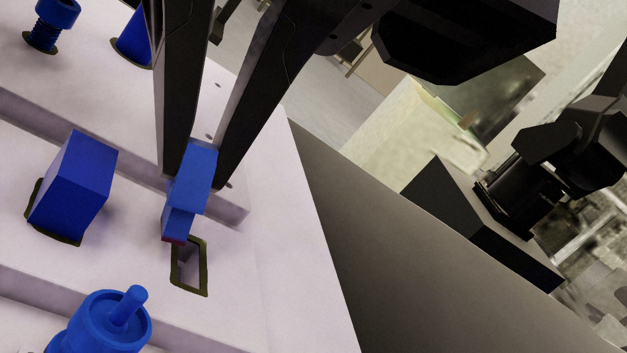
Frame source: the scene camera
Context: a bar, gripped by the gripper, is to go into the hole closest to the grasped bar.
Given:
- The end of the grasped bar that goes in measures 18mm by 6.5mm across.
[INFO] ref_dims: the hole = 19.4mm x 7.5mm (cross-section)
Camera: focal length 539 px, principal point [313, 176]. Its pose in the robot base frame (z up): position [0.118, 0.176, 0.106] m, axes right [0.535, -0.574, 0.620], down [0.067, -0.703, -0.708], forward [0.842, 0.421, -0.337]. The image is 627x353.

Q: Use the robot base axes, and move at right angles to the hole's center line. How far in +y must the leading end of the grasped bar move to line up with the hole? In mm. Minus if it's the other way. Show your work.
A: Move right ≈ 8.9 mm, along [0.55, -0.84, 0.00]
Move away from the camera ≈ -0.5 mm, along [0.84, 0.55, 0.00]
y: 8.9 × -0.84 + -0.5 × 0.55 = -7.8 mm
Answer: -7.8
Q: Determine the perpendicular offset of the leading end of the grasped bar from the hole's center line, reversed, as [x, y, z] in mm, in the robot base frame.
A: [4.5, -7.7, 0.0]
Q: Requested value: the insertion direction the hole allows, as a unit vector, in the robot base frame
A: [0.00, 0.00, -1.00]
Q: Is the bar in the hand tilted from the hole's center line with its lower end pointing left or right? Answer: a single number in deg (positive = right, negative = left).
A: 18
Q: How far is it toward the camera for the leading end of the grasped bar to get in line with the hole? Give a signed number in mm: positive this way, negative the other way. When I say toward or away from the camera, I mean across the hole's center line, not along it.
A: 0.5
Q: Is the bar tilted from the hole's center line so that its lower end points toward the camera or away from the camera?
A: Toward
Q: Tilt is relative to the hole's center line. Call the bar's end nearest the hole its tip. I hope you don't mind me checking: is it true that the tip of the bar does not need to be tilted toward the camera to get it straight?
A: Yes
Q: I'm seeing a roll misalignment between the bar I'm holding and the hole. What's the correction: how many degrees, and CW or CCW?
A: 5° CCW
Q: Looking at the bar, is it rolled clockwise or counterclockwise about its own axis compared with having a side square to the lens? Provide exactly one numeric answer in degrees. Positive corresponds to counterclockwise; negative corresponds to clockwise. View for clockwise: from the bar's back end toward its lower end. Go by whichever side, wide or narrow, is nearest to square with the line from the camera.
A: 8
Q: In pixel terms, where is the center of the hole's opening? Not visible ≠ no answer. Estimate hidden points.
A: [189, 261]
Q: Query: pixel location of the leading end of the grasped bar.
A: [171, 231]
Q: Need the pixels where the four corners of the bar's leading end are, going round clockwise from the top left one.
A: [160, 217], [181, 223], [184, 246], [160, 240]
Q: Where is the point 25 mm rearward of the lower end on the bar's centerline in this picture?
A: [201, 147]
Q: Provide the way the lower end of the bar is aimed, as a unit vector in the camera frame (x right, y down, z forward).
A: [-0.36, 0.92, 0.16]
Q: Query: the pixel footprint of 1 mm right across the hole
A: 3.6
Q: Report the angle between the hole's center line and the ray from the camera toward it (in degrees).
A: 55°
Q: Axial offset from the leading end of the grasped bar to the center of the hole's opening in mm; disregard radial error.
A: 3.9 mm
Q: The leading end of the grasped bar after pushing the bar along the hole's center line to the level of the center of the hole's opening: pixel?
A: [164, 240]
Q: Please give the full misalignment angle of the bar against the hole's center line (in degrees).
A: 22°
